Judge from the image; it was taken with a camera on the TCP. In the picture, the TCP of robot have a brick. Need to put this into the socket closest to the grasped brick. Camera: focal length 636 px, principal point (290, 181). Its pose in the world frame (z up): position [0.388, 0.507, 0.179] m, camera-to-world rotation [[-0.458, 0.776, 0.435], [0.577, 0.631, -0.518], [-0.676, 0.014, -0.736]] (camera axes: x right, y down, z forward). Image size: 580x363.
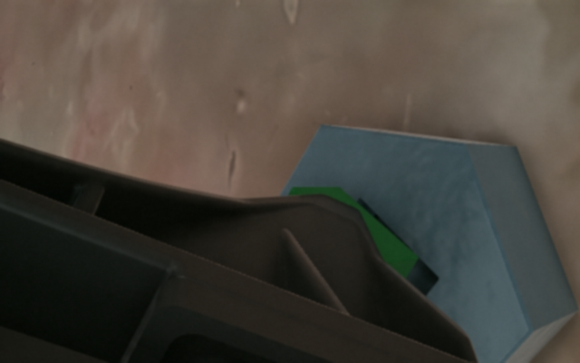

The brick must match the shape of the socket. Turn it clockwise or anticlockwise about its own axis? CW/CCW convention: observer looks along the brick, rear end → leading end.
clockwise
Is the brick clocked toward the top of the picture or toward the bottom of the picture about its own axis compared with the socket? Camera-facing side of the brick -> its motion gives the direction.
up
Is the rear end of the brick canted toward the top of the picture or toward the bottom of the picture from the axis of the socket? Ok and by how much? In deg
up, 1°
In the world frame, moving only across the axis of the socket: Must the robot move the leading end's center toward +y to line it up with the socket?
yes
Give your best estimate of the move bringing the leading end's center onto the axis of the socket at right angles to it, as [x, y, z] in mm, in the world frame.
[2.9, 3.1, 0.0]
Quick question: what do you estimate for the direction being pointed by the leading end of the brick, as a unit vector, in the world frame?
[0.00, 0.03, -1.00]
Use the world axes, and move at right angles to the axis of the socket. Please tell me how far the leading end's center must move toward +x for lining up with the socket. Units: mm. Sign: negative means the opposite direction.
2.9
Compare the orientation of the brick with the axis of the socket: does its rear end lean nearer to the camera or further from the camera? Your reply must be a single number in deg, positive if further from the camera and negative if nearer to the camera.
1
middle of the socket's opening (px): (367, 278)
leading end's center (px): (350, 266)
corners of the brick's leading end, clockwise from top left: (339, 186), (419, 257), (362, 348), (293, 273)
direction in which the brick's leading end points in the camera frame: [0.70, 0.00, 0.72]
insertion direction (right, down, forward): [0.68, -0.01, 0.74]
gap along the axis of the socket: 6.9 mm
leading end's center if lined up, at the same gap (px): (352, 281)
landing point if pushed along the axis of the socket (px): (365, 263)
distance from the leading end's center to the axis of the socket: 4.3 mm
